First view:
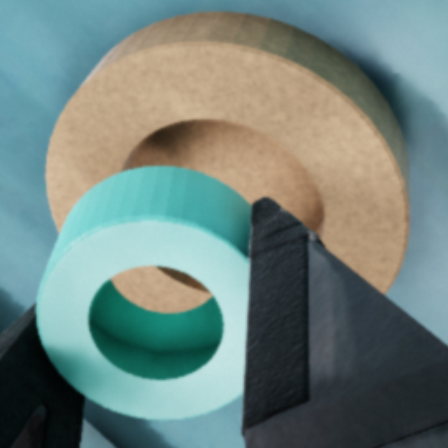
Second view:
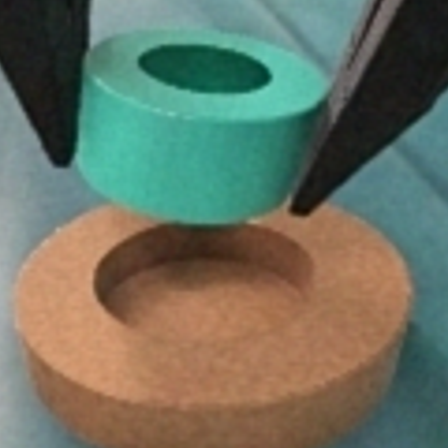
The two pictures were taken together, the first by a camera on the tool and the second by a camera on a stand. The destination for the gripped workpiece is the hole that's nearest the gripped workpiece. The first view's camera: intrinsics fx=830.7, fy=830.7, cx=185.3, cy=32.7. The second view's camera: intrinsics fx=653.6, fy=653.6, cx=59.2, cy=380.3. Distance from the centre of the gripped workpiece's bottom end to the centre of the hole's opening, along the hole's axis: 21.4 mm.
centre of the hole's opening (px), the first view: (218, 211)
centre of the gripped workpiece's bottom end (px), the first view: (165, 262)
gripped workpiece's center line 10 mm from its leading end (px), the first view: (160, 292)
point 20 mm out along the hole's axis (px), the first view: (197, 270)
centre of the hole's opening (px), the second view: (201, 272)
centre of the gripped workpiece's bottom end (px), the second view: (184, 166)
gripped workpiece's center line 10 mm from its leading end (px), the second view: (194, 117)
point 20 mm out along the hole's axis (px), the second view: (202, 184)
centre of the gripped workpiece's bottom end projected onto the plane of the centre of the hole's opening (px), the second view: (184, 259)
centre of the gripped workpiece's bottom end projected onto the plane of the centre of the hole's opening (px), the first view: (191, 199)

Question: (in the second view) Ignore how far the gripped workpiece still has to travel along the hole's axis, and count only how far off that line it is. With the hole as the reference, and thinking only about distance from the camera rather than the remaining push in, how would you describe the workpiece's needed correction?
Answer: Closer to the camera

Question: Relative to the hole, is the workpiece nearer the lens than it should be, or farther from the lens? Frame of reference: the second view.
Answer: Farther

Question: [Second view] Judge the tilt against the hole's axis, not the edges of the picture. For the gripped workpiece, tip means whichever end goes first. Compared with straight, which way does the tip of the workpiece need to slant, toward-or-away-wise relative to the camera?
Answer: Toward the camera

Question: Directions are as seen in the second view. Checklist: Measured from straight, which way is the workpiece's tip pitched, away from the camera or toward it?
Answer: The tip is pitched 2° away from the camera.

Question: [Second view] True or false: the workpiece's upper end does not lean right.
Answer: false

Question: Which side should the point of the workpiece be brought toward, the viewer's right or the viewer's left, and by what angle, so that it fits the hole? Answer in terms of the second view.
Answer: The viewer's right, 11°

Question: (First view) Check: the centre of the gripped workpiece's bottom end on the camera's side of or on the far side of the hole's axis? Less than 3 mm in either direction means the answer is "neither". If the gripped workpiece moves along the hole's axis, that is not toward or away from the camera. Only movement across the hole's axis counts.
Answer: neither
